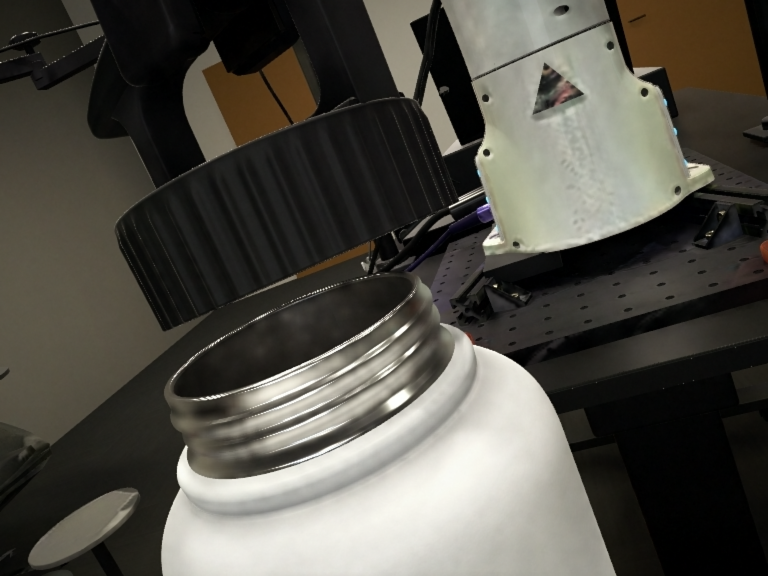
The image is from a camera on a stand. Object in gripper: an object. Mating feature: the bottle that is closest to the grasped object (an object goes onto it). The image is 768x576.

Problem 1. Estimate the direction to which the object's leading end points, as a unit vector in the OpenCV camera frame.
[0.40, 0.91, 0.08]

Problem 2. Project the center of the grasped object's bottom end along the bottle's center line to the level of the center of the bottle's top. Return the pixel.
(331, 303)

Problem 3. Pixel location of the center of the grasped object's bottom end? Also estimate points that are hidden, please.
(314, 265)

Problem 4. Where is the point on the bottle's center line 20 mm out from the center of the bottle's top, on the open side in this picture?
(252, 240)

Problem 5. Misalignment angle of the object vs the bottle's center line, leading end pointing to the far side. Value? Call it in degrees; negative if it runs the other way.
-9

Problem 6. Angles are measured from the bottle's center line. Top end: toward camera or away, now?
away

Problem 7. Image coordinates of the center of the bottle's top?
(292, 327)

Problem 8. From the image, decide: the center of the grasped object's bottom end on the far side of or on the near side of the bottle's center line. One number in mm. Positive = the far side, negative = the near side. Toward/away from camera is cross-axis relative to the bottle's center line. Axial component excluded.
5.3

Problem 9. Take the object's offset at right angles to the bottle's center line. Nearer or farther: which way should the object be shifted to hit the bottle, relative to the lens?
Nearer

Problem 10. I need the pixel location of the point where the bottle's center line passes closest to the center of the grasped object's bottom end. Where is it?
(274, 287)

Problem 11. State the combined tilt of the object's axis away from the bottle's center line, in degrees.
9
